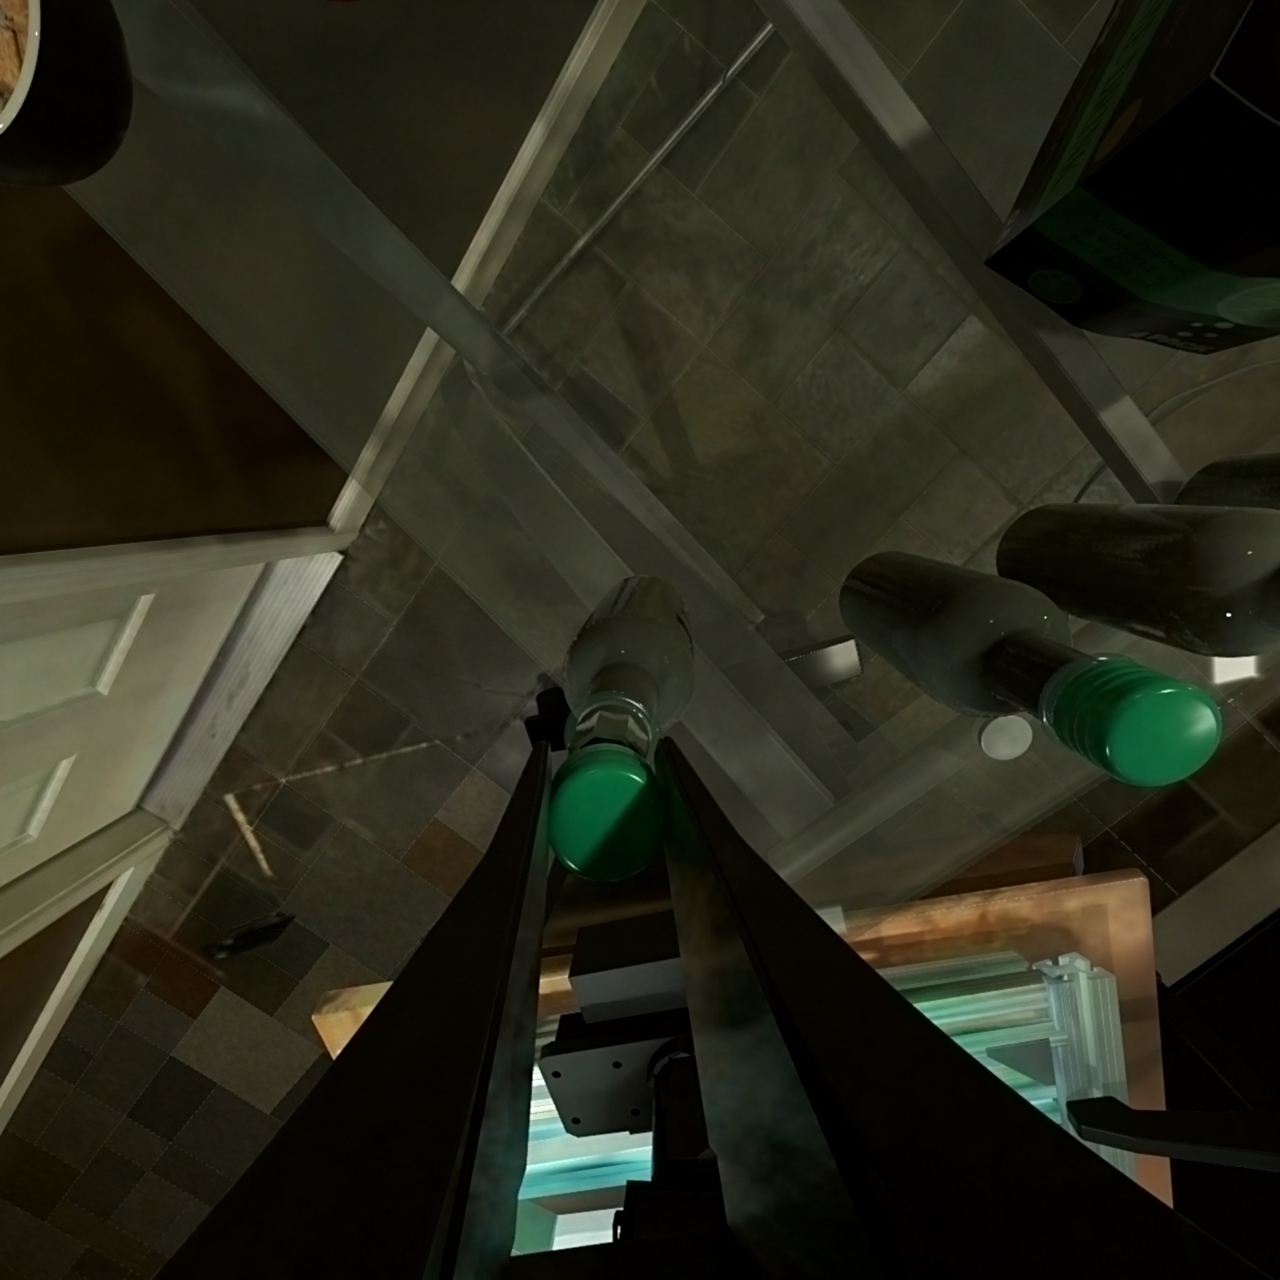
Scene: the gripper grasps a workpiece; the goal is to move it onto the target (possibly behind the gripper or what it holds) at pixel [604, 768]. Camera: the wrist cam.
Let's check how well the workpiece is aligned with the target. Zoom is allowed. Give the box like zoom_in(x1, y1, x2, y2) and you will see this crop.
zoom_in(490, 690, 670, 870)
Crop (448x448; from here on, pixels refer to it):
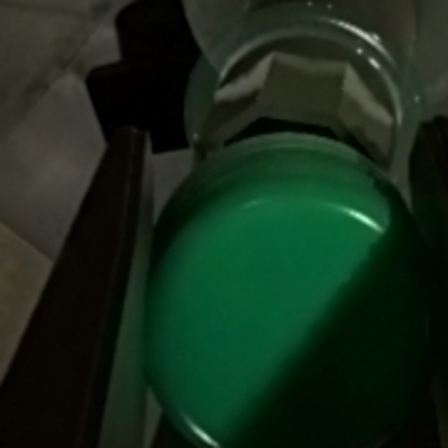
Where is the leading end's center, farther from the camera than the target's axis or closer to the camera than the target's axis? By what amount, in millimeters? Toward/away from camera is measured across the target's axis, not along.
Farther, 3.2 mm
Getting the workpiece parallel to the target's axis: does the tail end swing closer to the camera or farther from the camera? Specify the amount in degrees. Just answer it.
Farther, 16 deg
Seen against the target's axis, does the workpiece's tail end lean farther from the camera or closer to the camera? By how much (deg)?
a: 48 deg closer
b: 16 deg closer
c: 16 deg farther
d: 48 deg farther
b
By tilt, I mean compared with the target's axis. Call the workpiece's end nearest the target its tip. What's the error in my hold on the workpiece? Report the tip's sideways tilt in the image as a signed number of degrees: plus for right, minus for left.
-7°
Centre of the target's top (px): (284, 195)
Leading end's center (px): (284, 269)
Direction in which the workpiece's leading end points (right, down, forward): [-0.11, -0.03, 0.99]
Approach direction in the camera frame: [0.07, -0.26, 0.96]
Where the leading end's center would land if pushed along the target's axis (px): (294, 228)
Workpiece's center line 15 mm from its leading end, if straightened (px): (261, 367)
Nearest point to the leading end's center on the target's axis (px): (274, 234)
